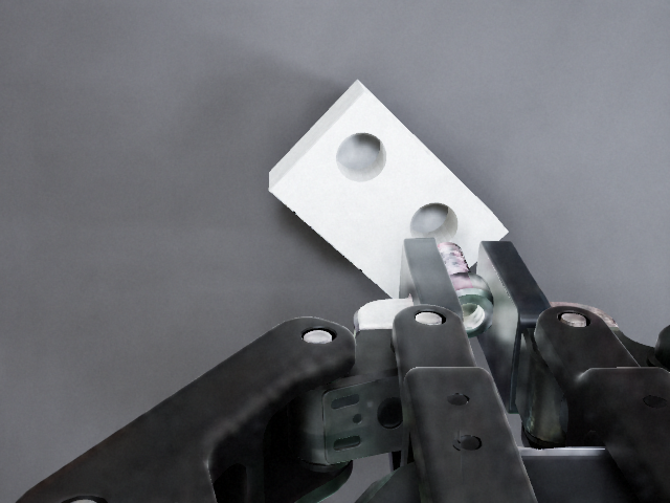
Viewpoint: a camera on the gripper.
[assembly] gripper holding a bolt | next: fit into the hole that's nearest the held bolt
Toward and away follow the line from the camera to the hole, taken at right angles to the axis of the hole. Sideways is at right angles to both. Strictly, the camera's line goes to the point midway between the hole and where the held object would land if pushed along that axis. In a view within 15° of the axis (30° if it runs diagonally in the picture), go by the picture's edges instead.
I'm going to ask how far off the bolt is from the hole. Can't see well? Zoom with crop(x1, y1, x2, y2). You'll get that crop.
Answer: crop(340, 160, 520, 340)
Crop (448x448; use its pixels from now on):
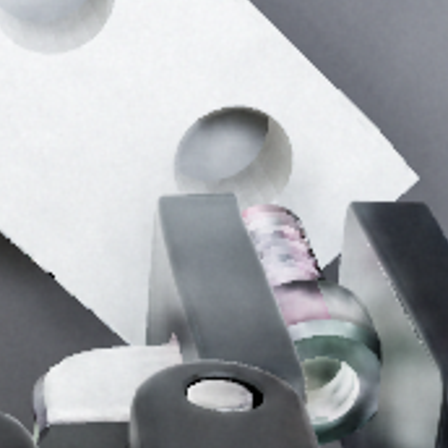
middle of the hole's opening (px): (233, 163)
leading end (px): (262, 241)
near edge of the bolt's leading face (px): (244, 209)
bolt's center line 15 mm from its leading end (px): (296, 332)
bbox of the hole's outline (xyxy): [173, 105, 293, 220]
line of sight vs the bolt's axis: 34 deg
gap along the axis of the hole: 0.54 cm
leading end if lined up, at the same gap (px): (245, 183)
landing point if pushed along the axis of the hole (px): (250, 219)

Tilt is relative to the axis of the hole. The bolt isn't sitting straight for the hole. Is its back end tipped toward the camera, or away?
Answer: Away

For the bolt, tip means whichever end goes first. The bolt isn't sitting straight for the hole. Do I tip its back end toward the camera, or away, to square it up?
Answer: Toward

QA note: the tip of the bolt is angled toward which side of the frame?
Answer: Right

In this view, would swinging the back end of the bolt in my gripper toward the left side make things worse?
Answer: Yes

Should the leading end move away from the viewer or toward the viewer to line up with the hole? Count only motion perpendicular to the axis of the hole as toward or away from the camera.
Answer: toward

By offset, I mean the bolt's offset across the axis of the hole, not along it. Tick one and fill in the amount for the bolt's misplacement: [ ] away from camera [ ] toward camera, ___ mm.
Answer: Away from camera, 5.9 mm
